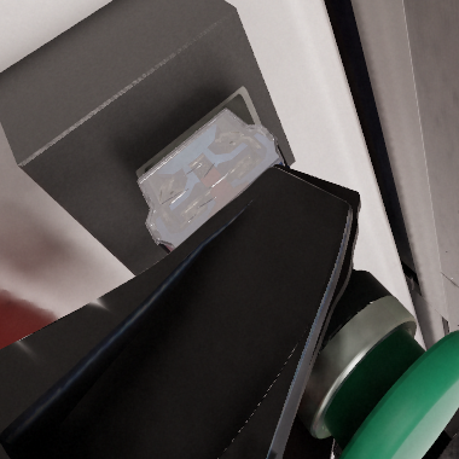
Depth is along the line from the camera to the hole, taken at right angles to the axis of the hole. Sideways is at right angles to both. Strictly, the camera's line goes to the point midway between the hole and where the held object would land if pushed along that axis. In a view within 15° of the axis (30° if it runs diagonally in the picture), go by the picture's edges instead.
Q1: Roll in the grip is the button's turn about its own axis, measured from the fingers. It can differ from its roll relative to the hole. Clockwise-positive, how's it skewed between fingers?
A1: -6°
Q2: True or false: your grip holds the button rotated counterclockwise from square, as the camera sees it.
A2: True
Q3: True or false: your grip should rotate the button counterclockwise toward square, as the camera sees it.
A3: False
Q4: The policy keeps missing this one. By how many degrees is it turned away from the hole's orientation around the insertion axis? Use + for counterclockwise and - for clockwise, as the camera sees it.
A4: 2°
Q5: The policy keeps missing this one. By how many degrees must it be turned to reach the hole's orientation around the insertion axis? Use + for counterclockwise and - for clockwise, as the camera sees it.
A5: -2°
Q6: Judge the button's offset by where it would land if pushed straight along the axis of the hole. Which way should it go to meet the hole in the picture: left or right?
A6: Right
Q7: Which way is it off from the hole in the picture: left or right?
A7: Left
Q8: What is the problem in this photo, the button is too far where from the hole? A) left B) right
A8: A
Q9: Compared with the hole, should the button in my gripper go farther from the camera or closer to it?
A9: It should go farther from the camera.
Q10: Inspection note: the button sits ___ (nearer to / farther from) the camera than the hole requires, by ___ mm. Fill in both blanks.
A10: Nearer to, 20.2 mm
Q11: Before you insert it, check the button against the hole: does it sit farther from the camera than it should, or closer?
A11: Closer
